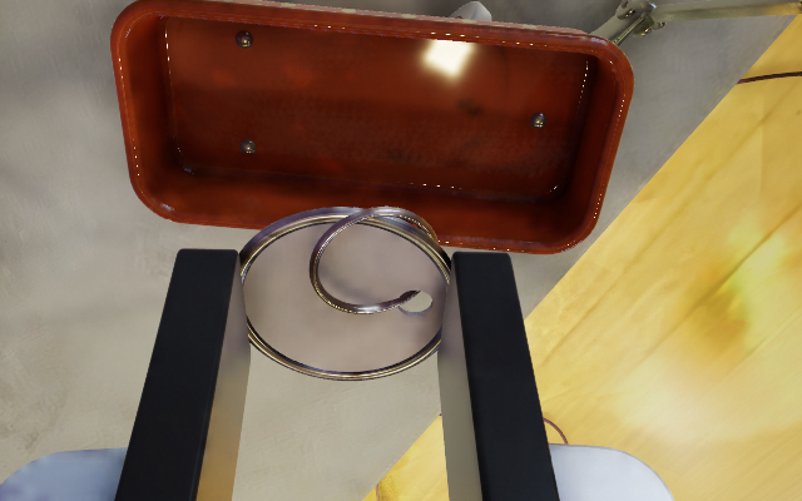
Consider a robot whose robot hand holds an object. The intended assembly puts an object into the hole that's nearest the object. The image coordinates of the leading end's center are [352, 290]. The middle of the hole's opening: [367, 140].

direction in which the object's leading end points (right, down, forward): [-0.04, -0.66, 0.75]
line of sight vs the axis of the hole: 27°
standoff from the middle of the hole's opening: 59 mm
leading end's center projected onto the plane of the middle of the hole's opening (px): [380, 104]
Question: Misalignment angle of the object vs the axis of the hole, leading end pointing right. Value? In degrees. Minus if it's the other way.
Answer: -5
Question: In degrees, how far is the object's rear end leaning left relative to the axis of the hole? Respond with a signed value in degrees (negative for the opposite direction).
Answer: -5
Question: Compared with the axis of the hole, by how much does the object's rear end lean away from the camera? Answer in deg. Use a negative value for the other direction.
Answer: 6
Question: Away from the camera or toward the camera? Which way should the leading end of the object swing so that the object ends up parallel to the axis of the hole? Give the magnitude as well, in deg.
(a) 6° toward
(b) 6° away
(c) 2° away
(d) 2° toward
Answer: b
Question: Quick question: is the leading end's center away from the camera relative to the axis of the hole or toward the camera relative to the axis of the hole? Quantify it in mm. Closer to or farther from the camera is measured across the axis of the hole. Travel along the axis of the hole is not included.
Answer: toward, 8 mm
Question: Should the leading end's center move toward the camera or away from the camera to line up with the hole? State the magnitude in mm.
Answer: away, 8 mm
